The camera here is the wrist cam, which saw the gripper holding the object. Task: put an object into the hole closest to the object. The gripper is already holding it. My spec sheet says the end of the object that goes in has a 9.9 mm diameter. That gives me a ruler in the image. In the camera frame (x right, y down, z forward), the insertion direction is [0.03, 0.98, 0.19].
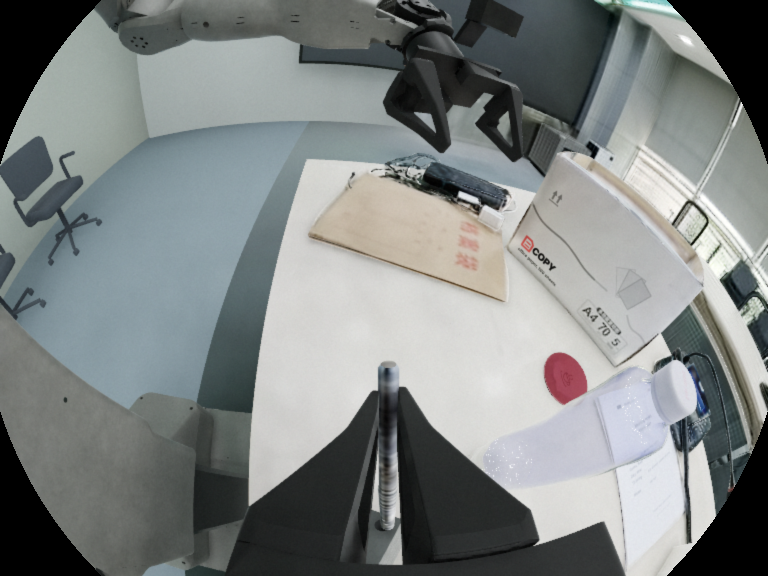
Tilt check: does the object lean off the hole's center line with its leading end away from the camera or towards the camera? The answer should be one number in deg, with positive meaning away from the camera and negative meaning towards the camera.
2.4

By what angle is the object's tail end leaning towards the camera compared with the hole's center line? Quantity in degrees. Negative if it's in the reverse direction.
2.4

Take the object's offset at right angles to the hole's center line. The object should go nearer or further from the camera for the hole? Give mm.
Further, 4.5 mm.

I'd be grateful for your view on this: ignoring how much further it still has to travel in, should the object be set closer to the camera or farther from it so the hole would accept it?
farther

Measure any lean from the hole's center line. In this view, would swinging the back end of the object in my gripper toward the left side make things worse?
No

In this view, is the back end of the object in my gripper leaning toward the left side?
No

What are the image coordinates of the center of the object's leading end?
(387, 525)

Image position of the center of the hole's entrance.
(382, 525)

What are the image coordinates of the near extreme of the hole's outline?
(382, 531)

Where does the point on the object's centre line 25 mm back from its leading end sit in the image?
(387, 508)

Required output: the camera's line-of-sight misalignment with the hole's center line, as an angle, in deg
30.2

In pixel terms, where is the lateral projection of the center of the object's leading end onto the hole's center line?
(381, 520)

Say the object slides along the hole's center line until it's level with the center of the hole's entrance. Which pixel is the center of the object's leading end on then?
(387, 530)

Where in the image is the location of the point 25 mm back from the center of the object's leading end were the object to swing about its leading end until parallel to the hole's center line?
(386, 506)

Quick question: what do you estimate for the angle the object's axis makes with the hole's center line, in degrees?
2.9
